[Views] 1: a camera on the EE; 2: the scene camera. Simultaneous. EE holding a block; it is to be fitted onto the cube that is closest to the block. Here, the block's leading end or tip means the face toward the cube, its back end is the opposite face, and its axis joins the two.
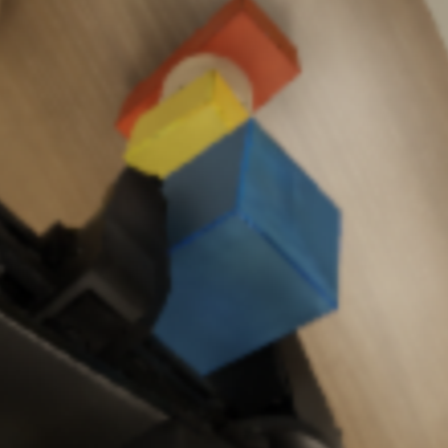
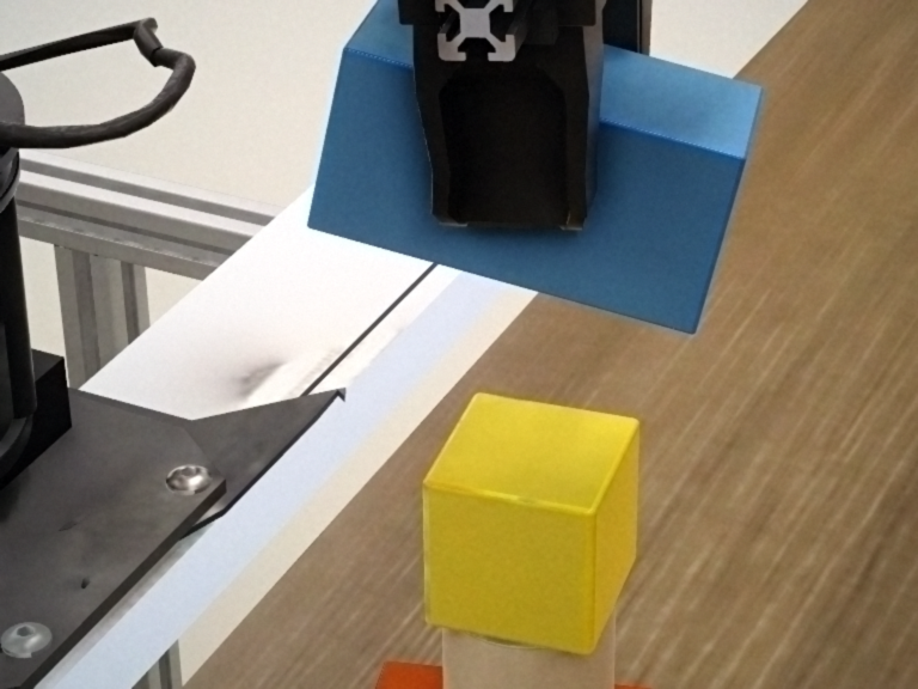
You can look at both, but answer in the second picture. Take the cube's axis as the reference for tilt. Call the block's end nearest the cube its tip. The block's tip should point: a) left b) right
b
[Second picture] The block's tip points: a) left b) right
a
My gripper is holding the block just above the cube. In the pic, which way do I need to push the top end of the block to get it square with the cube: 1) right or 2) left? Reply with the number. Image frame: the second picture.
2
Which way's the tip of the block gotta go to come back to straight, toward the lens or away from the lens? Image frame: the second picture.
Away
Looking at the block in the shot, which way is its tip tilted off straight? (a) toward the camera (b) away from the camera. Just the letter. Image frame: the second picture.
a
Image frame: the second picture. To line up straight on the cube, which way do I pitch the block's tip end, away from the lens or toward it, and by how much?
Away from the lens, 3°
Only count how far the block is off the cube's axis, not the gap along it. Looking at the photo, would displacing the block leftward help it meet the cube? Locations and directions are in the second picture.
No
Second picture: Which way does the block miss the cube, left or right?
left
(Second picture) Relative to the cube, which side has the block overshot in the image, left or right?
Left
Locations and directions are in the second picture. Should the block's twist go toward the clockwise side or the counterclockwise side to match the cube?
clockwise
